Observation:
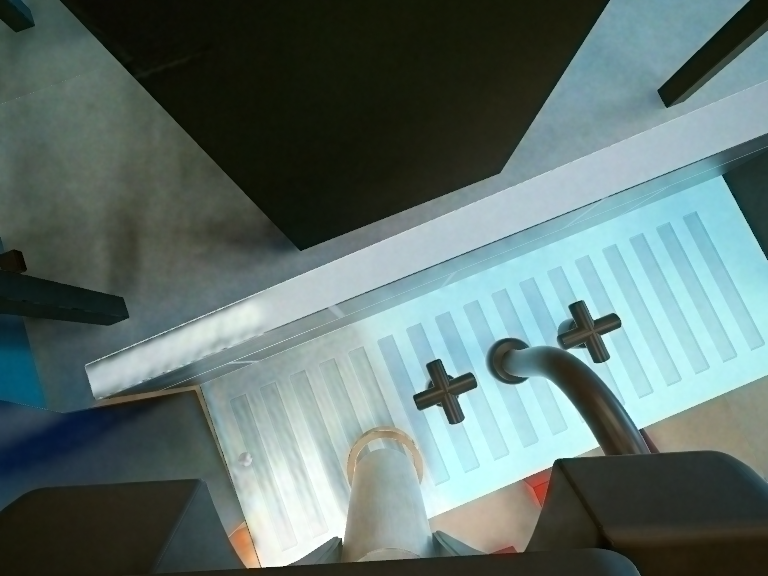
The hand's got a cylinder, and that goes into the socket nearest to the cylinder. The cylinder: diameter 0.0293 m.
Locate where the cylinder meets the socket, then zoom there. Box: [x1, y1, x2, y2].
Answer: [300, 366, 510, 576]
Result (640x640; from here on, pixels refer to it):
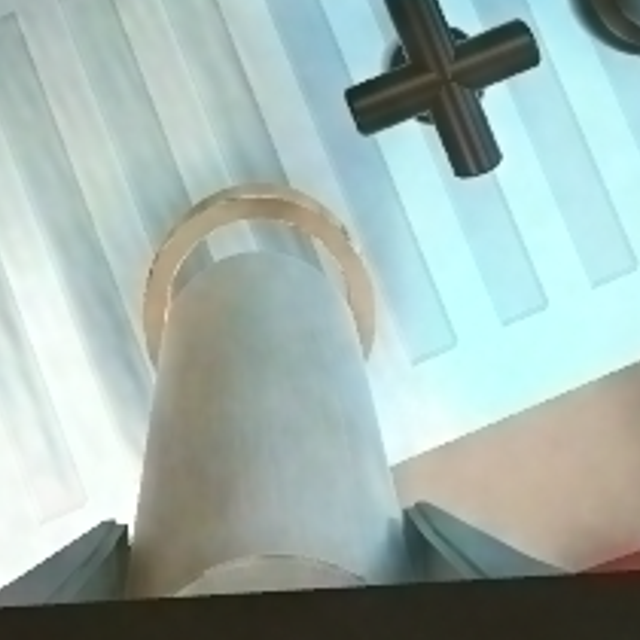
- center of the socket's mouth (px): (259, 316)
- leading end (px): (259, 349)
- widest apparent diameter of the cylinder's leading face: 201 px
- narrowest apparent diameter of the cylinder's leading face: 196 px
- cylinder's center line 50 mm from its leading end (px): (267, 513)
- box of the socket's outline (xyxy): [166, 219, 353, 414]
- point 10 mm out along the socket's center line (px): (259, 330)
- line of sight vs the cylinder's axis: 20°
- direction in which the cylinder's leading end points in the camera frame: [-0.01, 0.05, 1.00]
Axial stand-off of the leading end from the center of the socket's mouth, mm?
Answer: Can't tell exactly from nearly end-on: about 20 to 47 mm. A look from the side would settle it.
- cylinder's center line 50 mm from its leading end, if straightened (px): (261, 466)
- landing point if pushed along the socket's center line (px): (259, 294)
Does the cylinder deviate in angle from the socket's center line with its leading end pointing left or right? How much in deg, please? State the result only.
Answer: left, 1°
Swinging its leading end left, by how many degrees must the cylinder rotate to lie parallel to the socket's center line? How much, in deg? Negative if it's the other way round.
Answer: -1
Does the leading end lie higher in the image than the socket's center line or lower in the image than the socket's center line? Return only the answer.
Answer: higher
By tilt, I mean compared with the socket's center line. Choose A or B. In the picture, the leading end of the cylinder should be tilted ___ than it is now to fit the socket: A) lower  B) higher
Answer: A
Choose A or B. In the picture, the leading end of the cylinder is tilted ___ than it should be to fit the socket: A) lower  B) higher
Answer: B
